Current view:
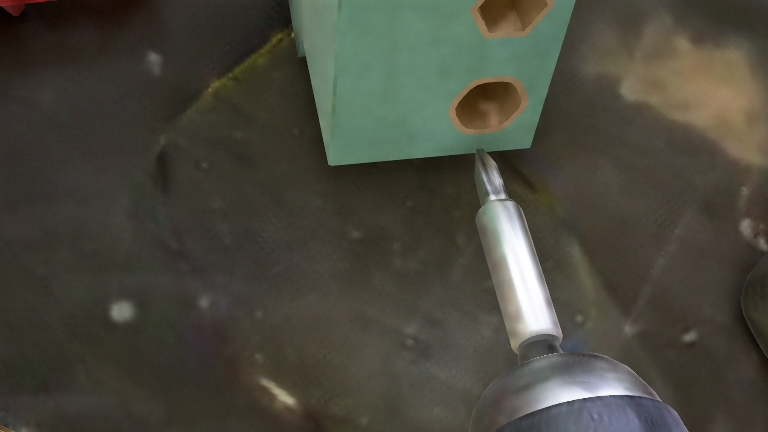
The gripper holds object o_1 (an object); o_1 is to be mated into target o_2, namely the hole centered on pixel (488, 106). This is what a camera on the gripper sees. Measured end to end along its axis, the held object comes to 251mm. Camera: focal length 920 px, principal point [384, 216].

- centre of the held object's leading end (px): [478, 149]
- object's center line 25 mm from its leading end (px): [507, 239]
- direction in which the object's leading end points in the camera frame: [-0.16, -0.75, 0.64]
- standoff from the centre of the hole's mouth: 0.2 cm

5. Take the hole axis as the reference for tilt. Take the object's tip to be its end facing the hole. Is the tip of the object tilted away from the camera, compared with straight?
Yes

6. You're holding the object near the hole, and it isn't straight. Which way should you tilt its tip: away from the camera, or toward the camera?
toward

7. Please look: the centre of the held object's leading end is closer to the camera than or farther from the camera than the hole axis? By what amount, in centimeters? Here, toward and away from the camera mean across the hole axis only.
0.9 cm farther

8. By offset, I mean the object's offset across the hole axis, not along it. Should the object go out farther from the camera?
No

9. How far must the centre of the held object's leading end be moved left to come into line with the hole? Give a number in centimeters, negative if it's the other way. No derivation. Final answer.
-0.5

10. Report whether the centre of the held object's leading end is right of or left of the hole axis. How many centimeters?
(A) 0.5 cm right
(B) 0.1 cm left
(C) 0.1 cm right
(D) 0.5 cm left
D
